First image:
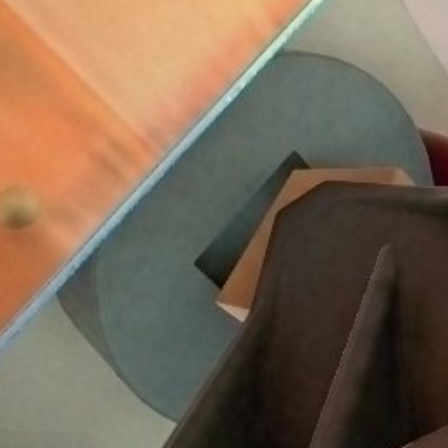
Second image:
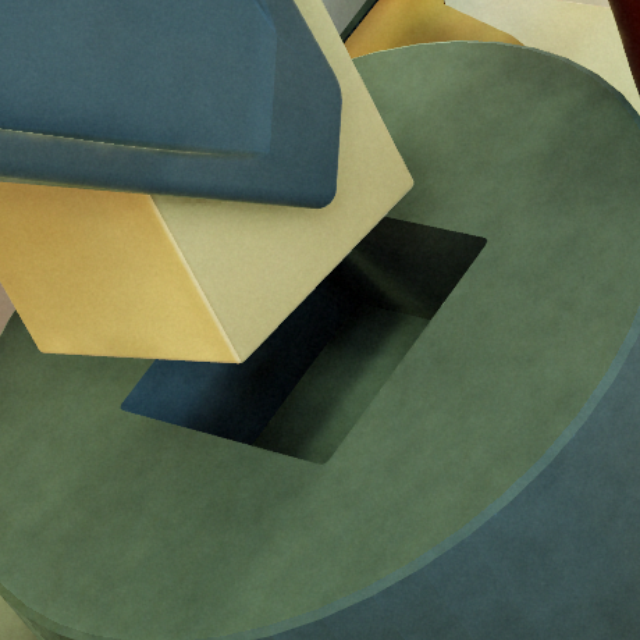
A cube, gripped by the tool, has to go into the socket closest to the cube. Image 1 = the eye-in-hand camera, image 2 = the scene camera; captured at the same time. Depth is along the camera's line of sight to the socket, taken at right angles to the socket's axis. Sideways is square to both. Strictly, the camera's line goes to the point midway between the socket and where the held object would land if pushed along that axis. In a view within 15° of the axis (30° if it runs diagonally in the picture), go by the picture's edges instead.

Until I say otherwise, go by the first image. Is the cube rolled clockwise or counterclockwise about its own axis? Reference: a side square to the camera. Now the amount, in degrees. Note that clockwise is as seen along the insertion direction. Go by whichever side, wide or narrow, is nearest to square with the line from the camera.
24.8 deg clockwise
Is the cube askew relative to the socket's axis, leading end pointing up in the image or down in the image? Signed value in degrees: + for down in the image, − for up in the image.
12.4
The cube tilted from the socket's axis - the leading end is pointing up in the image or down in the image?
down
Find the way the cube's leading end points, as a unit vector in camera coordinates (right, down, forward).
[-0.63, -0.01, 0.78]
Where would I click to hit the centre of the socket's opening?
[288, 251]
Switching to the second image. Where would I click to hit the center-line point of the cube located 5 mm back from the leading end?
[206, 229]
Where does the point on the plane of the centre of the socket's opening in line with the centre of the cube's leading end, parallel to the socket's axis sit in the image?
[281, 342]
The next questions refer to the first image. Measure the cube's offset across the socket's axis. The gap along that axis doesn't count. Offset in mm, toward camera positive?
2 mm
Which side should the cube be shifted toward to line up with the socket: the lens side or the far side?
the far side
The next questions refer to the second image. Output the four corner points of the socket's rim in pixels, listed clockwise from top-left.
[281, 194], [490, 238], [324, 465], [117, 408]
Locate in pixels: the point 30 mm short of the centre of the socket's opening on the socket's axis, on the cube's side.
[158, 124]
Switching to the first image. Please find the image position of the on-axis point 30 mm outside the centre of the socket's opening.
[379, 300]
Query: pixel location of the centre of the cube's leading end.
[307, 275]
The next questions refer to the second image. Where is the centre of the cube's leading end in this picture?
[228, 269]
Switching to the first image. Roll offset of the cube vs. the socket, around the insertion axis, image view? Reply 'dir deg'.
ccw 5.0
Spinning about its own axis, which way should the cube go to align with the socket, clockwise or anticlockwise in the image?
It should go clockwise.
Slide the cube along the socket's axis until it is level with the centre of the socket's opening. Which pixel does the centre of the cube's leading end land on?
[277, 258]
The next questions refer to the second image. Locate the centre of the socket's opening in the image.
[302, 324]
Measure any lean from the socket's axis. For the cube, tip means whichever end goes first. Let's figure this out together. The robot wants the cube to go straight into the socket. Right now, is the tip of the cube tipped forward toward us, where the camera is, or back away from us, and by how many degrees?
Forward toward us, 11.1 degrees.
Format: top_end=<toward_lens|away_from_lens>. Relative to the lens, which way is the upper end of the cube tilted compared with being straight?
top_end=away_from_lens
